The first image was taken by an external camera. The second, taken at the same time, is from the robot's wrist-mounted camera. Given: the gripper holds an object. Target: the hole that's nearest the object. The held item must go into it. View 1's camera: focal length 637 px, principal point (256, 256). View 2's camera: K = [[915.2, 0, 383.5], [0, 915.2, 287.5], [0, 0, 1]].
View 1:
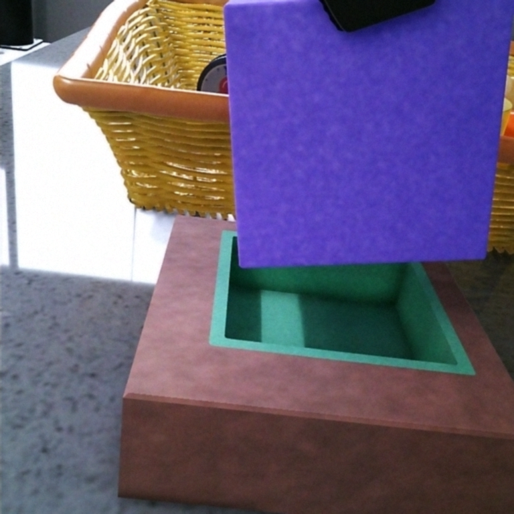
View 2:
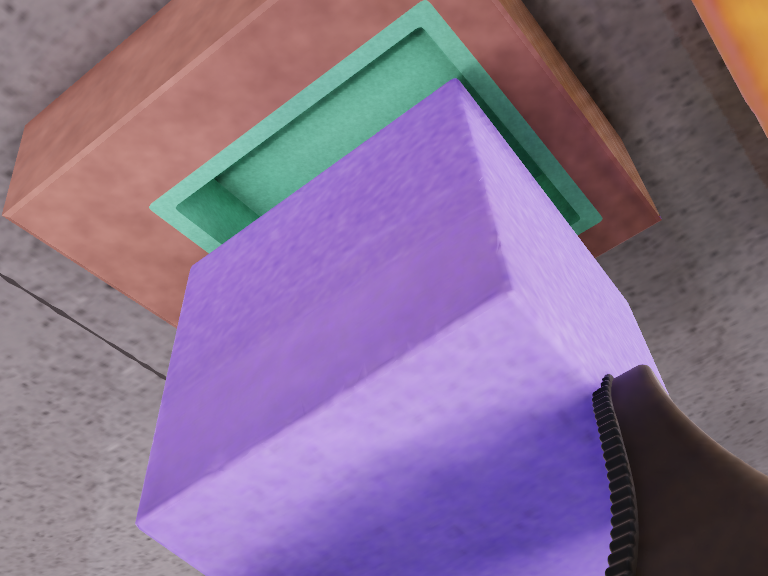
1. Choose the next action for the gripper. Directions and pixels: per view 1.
Tilt the object's back end 10.9° right, pivoting on its leading end. Move the object 3 mm toward the camera. Then slide it straight in.
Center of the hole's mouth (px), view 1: (330, 292)
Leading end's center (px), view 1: (347, 221)
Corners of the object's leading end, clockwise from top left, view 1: (245, 192), (428, 184), (487, 260), (239, 270)
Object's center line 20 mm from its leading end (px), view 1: (348, 151)
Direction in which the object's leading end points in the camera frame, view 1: [0.05, 0.91, 0.41]
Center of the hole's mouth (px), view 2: (386, 213)
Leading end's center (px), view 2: (415, 284)
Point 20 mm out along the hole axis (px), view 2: (399, 282)
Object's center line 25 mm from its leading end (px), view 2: (427, 372)
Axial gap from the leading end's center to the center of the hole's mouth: 22 mm
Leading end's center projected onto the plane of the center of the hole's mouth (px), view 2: (400, 209)
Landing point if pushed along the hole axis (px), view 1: (333, 287)
